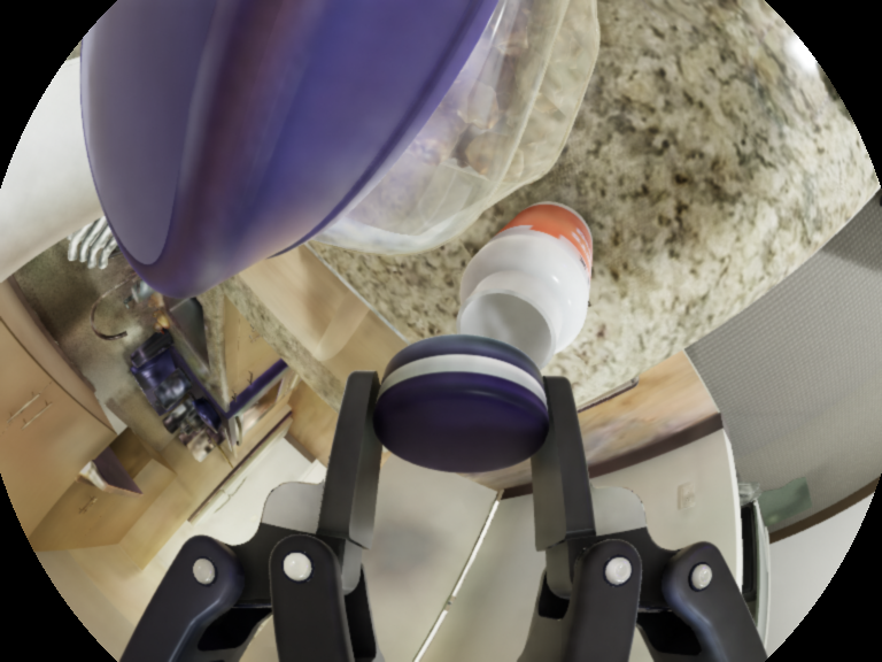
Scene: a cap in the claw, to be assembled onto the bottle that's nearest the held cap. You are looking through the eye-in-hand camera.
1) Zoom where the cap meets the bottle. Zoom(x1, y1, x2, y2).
zoom(360, 210, 690, 540)
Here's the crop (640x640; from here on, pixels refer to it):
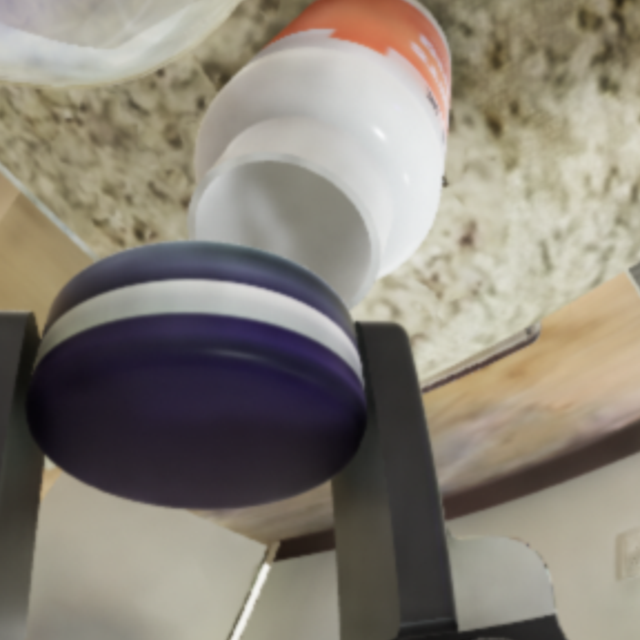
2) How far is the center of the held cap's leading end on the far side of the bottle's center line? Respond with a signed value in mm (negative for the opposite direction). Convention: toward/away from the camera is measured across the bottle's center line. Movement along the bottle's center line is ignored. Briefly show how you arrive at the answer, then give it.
Leading end at (200, 349), bottle at (280, 244)
Gap along the axis ≈ 30.3 mm
Pushed straight on, it lands at (270, 226)
Its miss has a component of 11.3 px toward the camera
Scale that way ≈ 4.81 px/mm
Offset = 11.3 / 4.81 = 2.3 mm
Final answer: -2.3
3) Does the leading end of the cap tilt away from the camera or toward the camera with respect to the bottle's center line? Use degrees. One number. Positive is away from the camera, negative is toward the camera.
-2
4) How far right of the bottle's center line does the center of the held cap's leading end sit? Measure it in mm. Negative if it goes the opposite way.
-2.9
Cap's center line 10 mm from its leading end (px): (196, 416)
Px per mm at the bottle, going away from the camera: 4.8
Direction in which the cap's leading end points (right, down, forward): [0.09, -0.68, 0.72]
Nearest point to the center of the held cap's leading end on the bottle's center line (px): (213, 370)
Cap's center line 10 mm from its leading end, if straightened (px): (167, 404)
